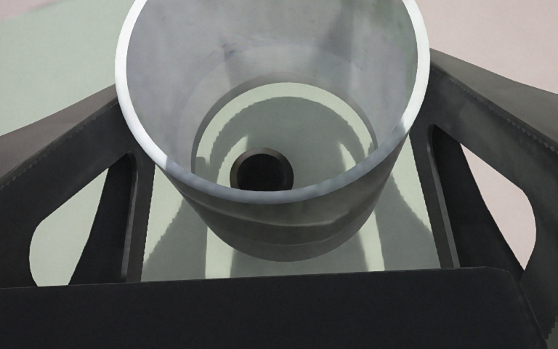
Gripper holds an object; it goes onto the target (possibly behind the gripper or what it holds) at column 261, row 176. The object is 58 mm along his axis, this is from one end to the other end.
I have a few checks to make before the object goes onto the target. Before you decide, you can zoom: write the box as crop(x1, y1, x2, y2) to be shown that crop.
crop(120, 0, 410, 290)
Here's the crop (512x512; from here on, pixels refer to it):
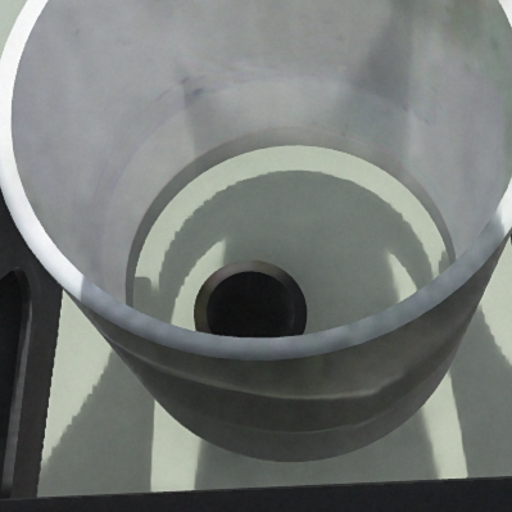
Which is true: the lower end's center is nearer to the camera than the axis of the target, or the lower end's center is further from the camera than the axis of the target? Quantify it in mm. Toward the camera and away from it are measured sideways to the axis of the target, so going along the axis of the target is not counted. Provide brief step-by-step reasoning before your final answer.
Lower end at x=291, y=289, target at x=250, y=311
Gap along the axis ≈ 3.4 mm
Pushed straight on, it lands at x=290, y=296
Its miss has a component of 18.5 px further from the camera
Scale that way ≈ 5.93 px/mm
Offset = 18.5 / 5.93 = 3.1 mm
Answer: 3.1 mm further
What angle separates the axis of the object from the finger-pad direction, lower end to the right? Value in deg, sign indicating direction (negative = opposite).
0
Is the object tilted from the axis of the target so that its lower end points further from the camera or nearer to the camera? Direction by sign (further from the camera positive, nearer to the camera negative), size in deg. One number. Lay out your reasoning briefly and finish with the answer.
If it were straight, the object would be seen about 21° from end-on
It's seen about 20° from end-on
Its top leans 21 - 20 = 1° nearer to the camera, so its lower end points further from the camera
Answer: 1
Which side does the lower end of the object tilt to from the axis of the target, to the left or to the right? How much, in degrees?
6° right
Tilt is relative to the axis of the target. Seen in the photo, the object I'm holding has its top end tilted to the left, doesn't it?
Yes
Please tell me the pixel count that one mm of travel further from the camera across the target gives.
6.0
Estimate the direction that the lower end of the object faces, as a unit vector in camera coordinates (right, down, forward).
[0.06, 0.31, 0.95]
